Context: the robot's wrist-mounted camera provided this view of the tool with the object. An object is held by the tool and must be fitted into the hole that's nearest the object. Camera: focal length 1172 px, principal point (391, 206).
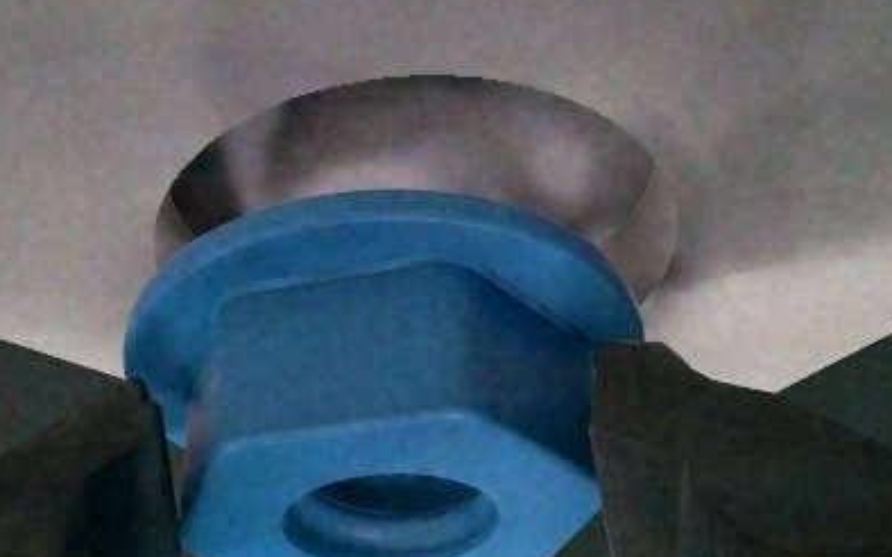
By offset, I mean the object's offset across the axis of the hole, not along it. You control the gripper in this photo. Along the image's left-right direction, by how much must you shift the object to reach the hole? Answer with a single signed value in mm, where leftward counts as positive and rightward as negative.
-2.4 mm
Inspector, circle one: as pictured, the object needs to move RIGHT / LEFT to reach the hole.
Right
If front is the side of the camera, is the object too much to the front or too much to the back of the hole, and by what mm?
Too much to the back, 2.9 mm.
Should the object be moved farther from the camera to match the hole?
No
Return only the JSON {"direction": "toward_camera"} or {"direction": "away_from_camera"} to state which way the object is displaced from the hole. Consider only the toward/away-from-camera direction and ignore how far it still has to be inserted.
{"direction": "away_from_camera"}
